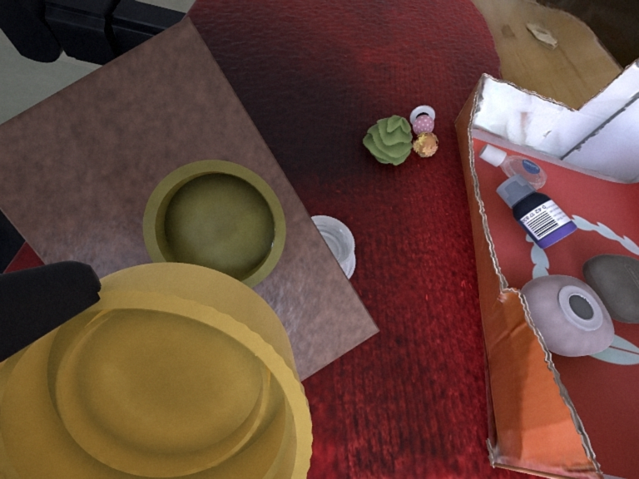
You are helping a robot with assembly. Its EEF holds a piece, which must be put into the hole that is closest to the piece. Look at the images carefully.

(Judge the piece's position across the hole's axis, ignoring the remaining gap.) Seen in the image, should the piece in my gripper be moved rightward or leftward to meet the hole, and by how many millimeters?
Leftward, 3.0 mm

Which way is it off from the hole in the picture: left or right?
Right

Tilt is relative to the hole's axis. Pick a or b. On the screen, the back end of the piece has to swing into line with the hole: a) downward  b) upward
b

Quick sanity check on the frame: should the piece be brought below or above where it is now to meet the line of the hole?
Above

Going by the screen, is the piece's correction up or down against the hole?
The correction is up on the screen.

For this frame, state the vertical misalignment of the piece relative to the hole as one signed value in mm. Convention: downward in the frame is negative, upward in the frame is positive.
-12.2 mm
